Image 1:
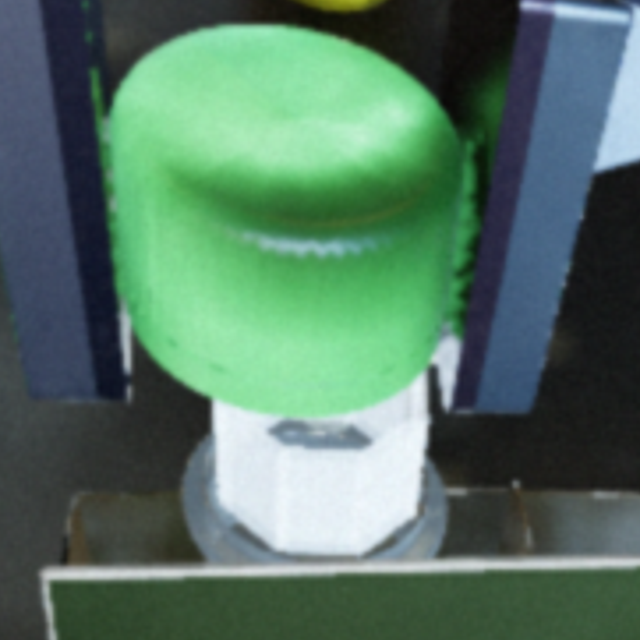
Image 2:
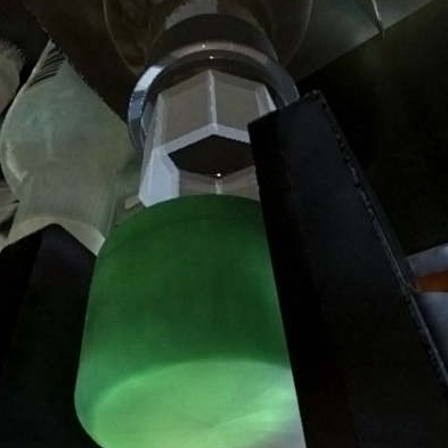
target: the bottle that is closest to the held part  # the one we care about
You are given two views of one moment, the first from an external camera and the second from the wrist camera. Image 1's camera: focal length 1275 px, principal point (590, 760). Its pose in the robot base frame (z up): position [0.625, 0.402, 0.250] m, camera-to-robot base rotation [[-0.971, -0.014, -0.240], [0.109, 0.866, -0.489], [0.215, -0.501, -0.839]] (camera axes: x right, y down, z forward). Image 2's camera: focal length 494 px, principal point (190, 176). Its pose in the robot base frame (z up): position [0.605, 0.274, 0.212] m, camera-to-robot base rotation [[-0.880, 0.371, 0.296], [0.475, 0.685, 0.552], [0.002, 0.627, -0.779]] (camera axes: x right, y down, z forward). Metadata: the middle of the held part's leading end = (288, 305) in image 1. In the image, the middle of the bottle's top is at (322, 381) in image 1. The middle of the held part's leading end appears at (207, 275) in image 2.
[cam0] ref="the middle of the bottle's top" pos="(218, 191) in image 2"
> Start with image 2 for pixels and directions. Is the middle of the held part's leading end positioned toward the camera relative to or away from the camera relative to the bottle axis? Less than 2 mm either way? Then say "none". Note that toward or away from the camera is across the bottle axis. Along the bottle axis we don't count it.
Away
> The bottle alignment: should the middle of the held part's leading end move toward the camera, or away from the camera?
Toward
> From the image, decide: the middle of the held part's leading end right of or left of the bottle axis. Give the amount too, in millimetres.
Left, 2 mm
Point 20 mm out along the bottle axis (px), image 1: (332, 192)
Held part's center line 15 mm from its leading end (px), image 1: (292, 144)
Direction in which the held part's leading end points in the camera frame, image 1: [-0.22, 0.49, 0.84]
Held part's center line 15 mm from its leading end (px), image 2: (213, 403)
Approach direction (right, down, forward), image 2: [0.00, -0.63, 0.78]
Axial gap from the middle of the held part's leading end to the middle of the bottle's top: 11 mm
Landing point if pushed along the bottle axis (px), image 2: (204, 213)
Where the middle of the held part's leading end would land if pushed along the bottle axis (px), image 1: (286, 398)
